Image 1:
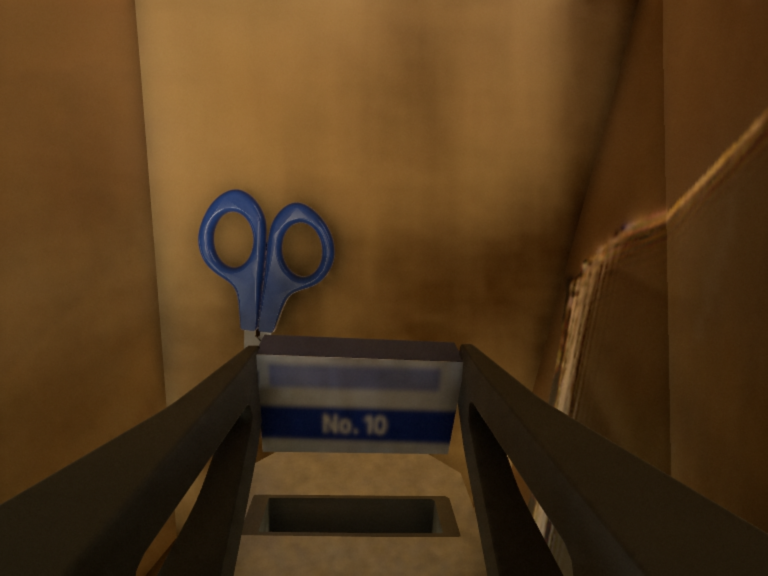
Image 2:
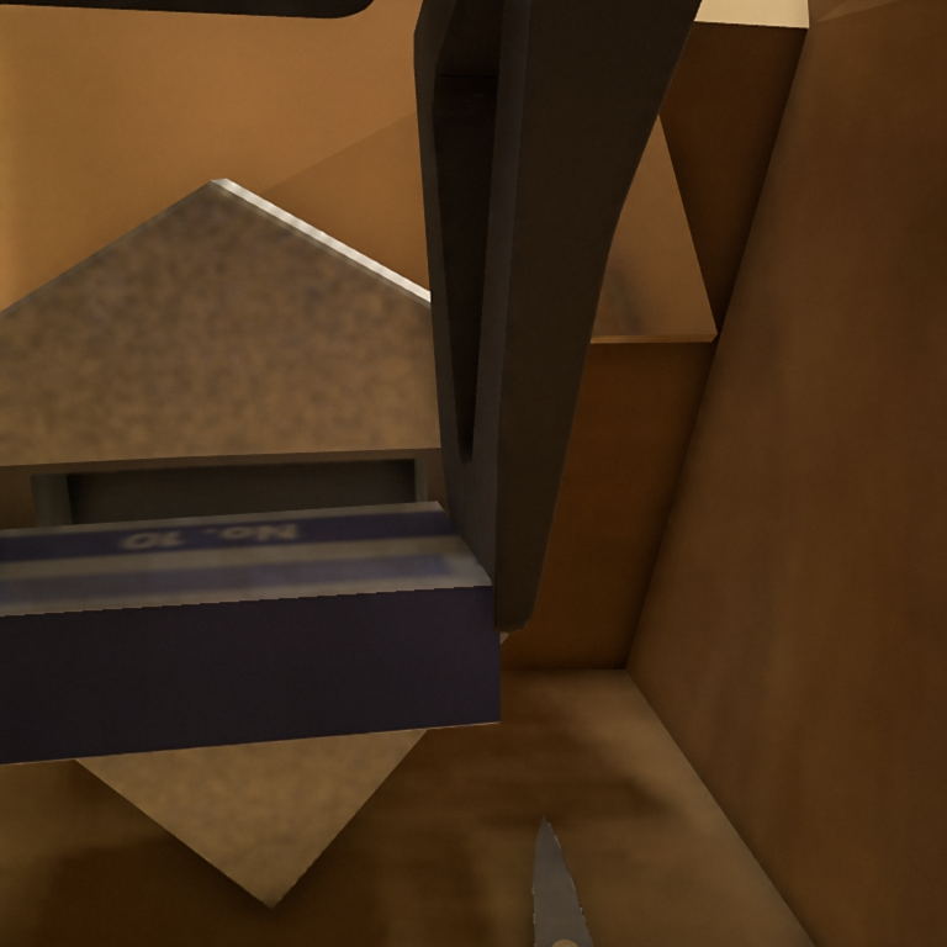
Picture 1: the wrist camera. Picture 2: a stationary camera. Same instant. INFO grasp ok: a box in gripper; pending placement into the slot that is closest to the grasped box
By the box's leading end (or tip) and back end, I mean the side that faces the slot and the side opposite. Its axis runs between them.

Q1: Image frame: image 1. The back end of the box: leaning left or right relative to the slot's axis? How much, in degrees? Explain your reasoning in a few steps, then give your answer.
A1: Leading end at (356, 439)
20 mm back along its center line: (360, 373)
If it were straight, that would be at (359, 370)
The difference has a component of 0.6 px right
At about 3.78 px/mm, that's 0.6 / 3.78 = 0.2 mm
Its back end leans asin(0.2 / 20) = 1° that way, so its leading end points left
=> Right, 1°

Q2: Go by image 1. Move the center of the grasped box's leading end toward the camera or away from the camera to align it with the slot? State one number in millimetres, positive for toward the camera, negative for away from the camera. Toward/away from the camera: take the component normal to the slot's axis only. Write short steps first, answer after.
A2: Image 1: leading end at (356, 439), slot at (352, 514)
Image 2: leading end at (216, 572), slot at (238, 515)
Let g be the gap along the axis, d the offset away from image 1's camera, and s the offset to the right in image 1
s ≈ 0.4 mm
In image 1 it looks 18.5 mm out along the axis: 0.78 g + 0.63 d = 18.5
In image 2 it looks 6.4 mm out along the axis: 0.35 g + 0.91 d + 0.22 s = 6.4
Solving: g = 26.3 mm, d = -3.2 mm
=> -3.2

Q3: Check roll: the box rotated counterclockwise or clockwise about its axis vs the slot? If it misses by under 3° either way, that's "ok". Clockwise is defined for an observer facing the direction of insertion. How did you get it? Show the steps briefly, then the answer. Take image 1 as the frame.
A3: Across its leading end, its midline runs from (266, 437) to (444, 440)
Matched to the slot, that would run from (267, 437) to (444, 441)
So it's rolled about 0°
=> ok

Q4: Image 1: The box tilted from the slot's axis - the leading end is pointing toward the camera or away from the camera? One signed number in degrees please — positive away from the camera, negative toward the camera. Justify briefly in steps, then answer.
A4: If it were straight, the box would be seen about 60° from end-on
It's seen about 55° from end-on
Its back end leans 60 - 55 = 5° toward the camera, so its leading end points away from the camera
=> +5

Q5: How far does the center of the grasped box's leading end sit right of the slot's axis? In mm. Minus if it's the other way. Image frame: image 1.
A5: +0.4

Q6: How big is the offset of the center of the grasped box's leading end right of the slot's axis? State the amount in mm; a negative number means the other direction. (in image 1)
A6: +0.4
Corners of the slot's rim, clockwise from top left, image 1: (268, 497), (434, 498), (442, 533), (257, 532)
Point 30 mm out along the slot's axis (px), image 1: (356, 421)
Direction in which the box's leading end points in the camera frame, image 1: [-0.06, 0.96, 0.27]
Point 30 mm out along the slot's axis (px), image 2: (219, 613)
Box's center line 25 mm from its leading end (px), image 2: (185, 670)
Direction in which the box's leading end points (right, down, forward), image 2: [-0.16, -0.23, 0.96]
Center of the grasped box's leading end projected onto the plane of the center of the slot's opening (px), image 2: (234, 493)
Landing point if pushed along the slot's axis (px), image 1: (353, 522)

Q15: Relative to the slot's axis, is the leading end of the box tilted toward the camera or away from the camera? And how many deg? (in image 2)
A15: Away, 4°

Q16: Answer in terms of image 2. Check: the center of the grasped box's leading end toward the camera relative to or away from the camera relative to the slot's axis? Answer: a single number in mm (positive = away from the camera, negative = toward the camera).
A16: -3.0

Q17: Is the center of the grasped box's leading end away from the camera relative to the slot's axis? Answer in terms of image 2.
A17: No
